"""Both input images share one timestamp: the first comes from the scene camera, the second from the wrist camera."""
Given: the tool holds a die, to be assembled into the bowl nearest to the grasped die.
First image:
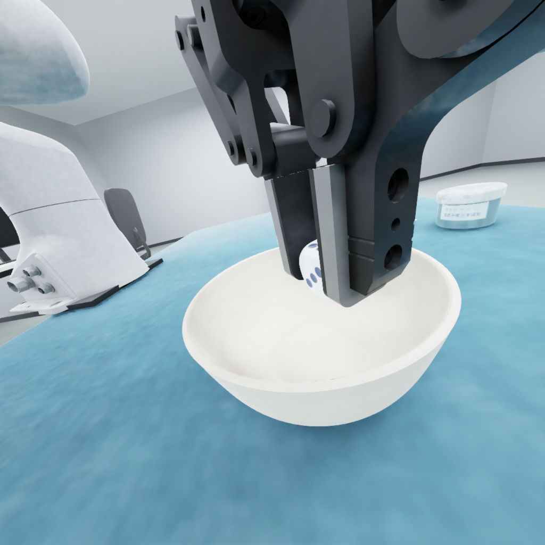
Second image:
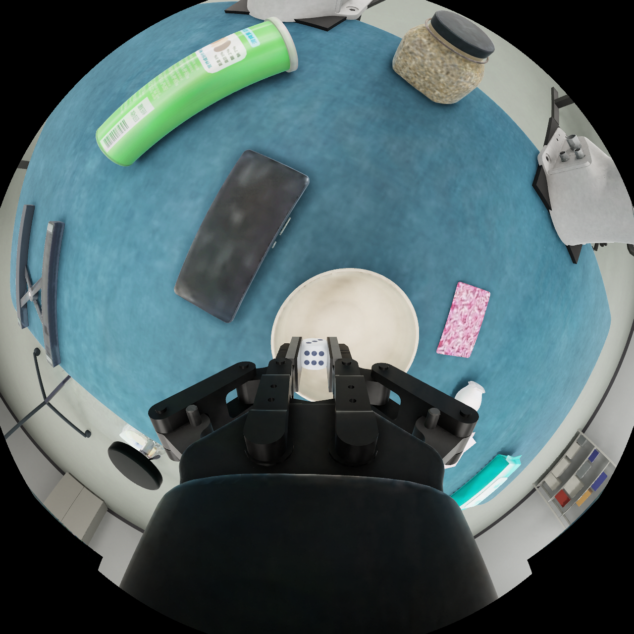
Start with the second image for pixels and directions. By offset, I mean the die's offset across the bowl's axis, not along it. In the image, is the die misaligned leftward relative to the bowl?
Yes
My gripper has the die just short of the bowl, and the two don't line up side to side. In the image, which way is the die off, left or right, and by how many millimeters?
Left, 25.0 mm
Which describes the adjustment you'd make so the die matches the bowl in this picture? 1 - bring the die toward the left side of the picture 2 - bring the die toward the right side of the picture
2
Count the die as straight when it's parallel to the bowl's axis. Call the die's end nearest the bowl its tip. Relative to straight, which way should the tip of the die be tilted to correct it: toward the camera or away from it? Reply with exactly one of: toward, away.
toward
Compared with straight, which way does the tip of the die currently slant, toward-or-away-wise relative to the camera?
Away from the camera
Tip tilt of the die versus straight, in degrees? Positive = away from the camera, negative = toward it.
+5°
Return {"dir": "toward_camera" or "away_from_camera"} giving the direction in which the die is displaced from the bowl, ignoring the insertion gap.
{"dir": "toward_camera"}
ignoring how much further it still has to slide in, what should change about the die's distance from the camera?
make it farther
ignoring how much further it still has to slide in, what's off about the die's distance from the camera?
it's too close
